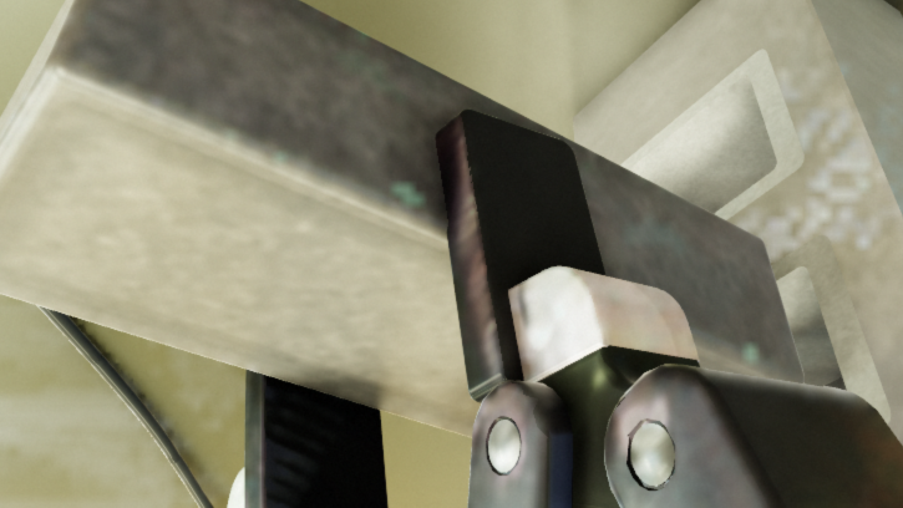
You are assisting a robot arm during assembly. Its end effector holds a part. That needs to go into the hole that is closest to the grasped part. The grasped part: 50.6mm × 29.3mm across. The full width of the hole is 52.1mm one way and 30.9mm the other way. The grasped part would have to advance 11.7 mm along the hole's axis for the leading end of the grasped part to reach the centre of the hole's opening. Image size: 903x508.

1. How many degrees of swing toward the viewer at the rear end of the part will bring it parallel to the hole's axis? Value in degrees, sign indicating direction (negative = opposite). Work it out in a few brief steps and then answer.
Leading end at (682, 361)
50 mm back along its center line: (474, 277)
If it were straight, that would be at (464, 265)
The difference has a component of 12.5 px toward the viewer
At about 2.59 px/mm, that's 12.5 / 2.59 = 4.8 mm
Its rear end leans asin(4.8 / 50) = 6° that way, so its leading end points away from the viewer
=> -6
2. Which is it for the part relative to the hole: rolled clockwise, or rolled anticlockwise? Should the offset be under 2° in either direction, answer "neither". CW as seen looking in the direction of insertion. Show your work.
Across its leading end, its midline runs from (668, 293) to (697, 438)
Matched to the hole, that would run from (667, 293) to (698, 438)
So it's rolled about 1° clockwise
=> neither
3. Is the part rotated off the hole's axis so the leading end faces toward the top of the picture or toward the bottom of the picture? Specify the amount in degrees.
Up, 1°
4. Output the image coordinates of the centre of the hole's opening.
(723, 391)
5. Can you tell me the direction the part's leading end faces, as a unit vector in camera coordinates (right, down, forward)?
[0.80, 0.43, 0.43]
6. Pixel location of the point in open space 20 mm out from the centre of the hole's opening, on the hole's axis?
(645, 357)
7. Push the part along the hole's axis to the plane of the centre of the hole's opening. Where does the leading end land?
(727, 381)
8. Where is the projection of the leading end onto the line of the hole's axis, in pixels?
(678, 372)
